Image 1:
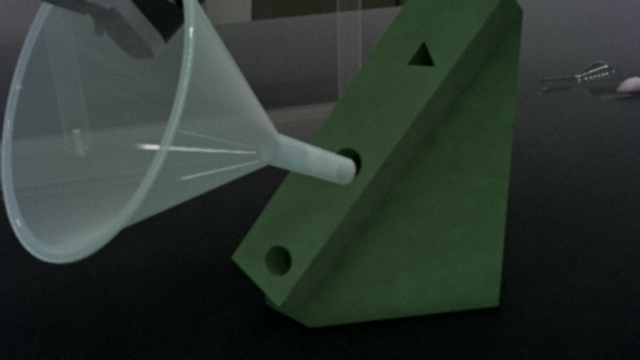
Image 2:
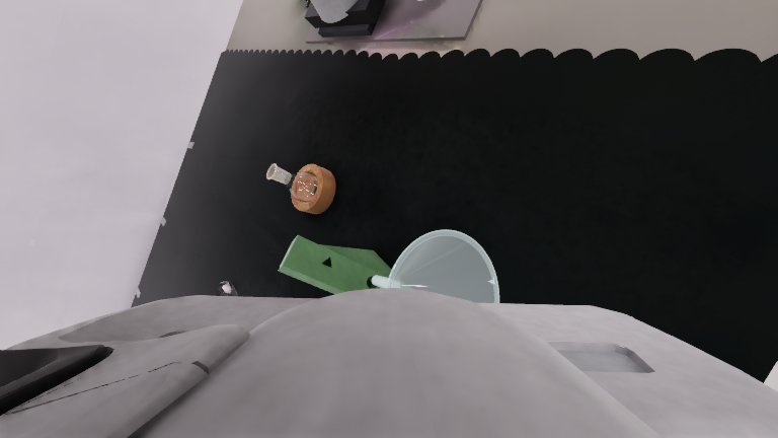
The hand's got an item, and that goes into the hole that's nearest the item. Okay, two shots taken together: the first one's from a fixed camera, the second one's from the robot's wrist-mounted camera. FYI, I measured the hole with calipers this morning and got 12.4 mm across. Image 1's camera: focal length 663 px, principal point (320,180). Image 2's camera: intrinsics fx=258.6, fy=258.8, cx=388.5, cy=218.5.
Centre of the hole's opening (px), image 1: (346,163)
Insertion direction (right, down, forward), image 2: [-0.51, 0.33, 0.79]
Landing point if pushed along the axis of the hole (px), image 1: (348,172)
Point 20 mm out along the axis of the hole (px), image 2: (382,279)
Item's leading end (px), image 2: (376,280)
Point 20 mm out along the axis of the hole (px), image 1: (322,159)
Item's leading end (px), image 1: (345,171)
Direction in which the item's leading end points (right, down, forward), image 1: [0.66, 0.19, 0.73]
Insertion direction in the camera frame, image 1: [0.47, 0.06, 0.88]
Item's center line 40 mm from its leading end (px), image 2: (395,286)
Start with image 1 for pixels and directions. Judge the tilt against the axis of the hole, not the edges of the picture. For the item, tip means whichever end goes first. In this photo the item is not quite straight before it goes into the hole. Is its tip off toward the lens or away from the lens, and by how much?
Toward the lens, 14.6°
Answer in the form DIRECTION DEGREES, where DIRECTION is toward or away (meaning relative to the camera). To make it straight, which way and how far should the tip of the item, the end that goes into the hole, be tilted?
away 14.6
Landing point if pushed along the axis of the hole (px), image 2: (374,280)
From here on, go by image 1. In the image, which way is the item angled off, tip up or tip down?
Tip down
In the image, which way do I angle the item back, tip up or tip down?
Tip up
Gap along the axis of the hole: 3.2 mm
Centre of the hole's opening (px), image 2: (372,282)
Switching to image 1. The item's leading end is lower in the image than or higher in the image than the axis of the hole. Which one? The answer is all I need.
Lower
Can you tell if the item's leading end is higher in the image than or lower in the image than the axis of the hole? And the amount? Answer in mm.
Lower, 3.0 mm
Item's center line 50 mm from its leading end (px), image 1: (247,140)
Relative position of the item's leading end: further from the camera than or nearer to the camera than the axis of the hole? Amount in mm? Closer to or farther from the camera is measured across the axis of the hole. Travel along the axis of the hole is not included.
Nearer, 1.5 mm
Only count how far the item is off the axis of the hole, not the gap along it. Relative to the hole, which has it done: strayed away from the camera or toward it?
toward
